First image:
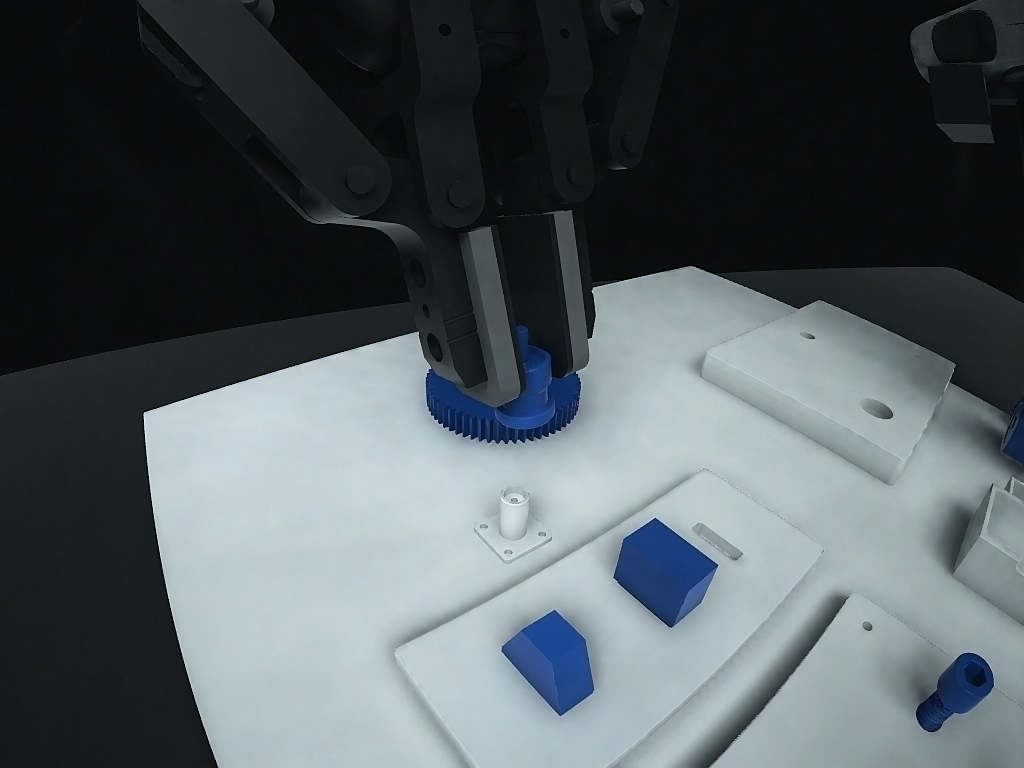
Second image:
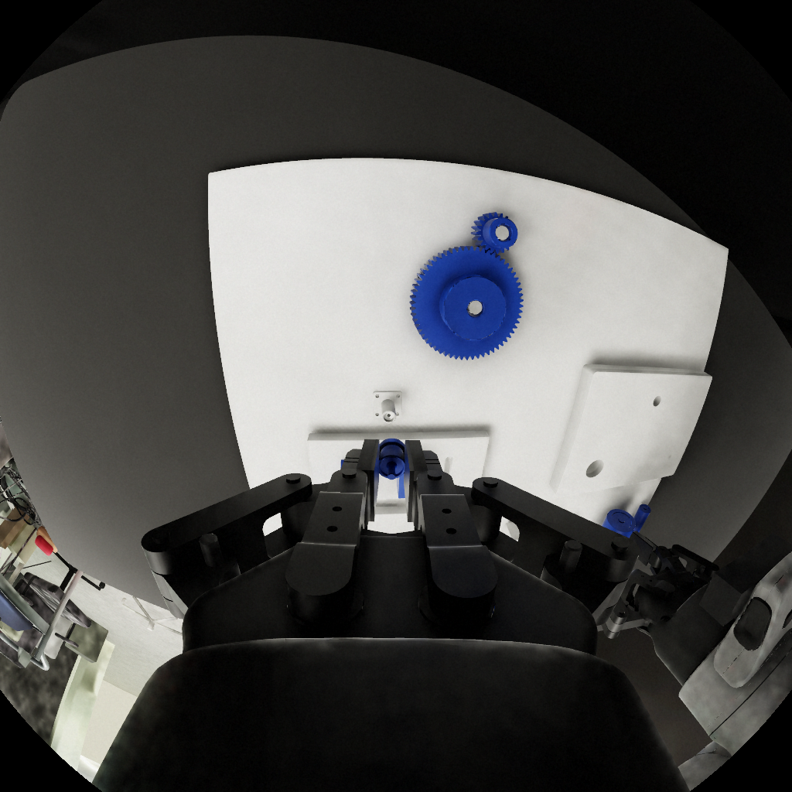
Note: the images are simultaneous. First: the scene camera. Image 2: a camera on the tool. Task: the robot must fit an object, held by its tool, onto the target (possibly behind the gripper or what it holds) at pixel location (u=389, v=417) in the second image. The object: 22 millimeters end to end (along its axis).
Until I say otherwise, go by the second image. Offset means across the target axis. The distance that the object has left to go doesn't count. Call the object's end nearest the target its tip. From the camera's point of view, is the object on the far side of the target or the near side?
The far side
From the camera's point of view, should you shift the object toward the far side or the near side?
The near side
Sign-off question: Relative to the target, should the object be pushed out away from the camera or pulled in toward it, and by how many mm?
In toward the camera, 2.5 mm
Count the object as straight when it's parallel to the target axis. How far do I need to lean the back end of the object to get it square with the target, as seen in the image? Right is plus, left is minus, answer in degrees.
4°
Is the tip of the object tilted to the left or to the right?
The tip is tilted to the right.
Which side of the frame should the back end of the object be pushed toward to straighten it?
Right
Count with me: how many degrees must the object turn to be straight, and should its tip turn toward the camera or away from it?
4 degrees, toward the camera.
